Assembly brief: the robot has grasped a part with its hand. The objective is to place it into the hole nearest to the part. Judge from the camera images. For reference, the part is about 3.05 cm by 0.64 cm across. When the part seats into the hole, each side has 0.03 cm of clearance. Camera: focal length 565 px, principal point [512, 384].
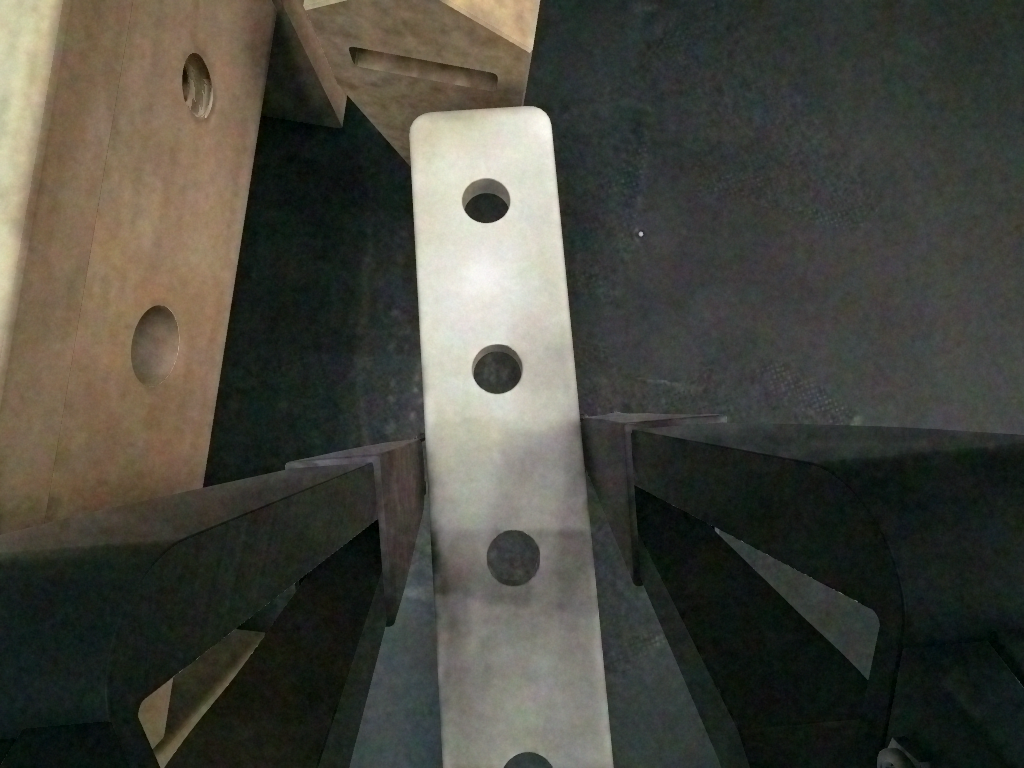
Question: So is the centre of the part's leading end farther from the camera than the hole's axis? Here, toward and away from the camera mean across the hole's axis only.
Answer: Yes

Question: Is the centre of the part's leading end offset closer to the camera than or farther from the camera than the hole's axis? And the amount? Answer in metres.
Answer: Farther, 0.0017 m

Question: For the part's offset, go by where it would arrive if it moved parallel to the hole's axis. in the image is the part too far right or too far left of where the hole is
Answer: too far right

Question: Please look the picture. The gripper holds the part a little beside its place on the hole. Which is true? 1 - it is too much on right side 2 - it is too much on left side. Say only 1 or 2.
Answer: 1

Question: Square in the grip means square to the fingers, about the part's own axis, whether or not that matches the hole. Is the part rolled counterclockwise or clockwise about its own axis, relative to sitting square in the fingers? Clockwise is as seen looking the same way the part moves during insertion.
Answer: Clockwise

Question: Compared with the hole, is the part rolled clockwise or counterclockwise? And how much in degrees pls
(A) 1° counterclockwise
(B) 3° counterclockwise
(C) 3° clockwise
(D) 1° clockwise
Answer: B

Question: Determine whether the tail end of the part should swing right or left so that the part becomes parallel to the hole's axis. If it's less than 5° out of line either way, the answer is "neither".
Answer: Left

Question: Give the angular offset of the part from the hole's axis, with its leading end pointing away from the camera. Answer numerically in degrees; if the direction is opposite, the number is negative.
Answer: +10

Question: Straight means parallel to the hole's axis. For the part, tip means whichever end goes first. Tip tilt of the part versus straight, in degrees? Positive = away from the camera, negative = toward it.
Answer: +10°
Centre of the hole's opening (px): [424, 69]
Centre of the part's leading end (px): [480, 115]
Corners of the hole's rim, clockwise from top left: [347, 45], [498, 73], [496, 92], [354, 65]
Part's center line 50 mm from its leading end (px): [497, 336]
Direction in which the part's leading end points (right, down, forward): [-0.08, -0.98, 0.17]
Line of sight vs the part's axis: 54°
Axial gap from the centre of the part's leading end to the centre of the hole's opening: 0.0059 m
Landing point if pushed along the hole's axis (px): [484, 89]
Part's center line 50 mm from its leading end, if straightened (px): [445, 340]
